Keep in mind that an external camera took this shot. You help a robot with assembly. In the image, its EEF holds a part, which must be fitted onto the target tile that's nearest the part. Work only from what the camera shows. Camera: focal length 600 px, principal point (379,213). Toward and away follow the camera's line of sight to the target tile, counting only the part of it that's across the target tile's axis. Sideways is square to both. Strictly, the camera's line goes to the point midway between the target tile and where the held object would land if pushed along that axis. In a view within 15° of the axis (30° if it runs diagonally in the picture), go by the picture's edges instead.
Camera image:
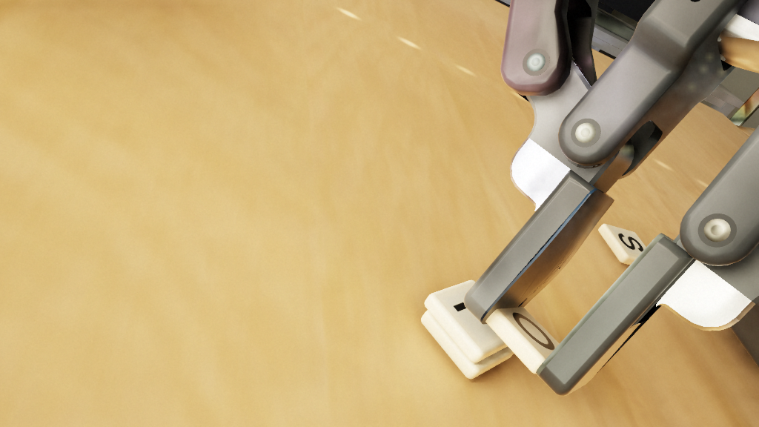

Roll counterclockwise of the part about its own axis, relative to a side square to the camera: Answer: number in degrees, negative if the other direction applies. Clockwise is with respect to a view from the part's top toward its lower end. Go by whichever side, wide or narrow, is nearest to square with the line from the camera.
-19
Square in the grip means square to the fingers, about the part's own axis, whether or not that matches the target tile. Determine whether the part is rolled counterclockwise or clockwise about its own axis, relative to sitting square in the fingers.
clockwise
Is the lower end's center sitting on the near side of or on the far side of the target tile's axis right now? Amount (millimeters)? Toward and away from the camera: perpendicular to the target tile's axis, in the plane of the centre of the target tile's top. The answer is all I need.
3.0 mm to the near side
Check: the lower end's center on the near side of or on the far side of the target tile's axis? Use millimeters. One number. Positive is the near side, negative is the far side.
3.0
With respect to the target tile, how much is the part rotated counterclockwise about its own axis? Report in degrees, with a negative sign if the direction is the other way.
-8
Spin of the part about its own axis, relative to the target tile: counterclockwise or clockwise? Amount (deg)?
8° clockwise
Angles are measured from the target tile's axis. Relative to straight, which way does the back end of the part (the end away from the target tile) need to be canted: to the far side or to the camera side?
Camera side
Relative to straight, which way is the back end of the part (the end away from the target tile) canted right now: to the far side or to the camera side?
Far side
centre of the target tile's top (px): (477,313)
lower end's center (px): (521,344)
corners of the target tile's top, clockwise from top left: (428,292), (473,276), (524,333), (481,355)
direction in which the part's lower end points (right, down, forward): [-0.57, 0.78, 0.27]
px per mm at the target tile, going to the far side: 2.4
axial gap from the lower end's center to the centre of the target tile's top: 3.8 mm
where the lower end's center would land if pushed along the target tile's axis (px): (512,354)
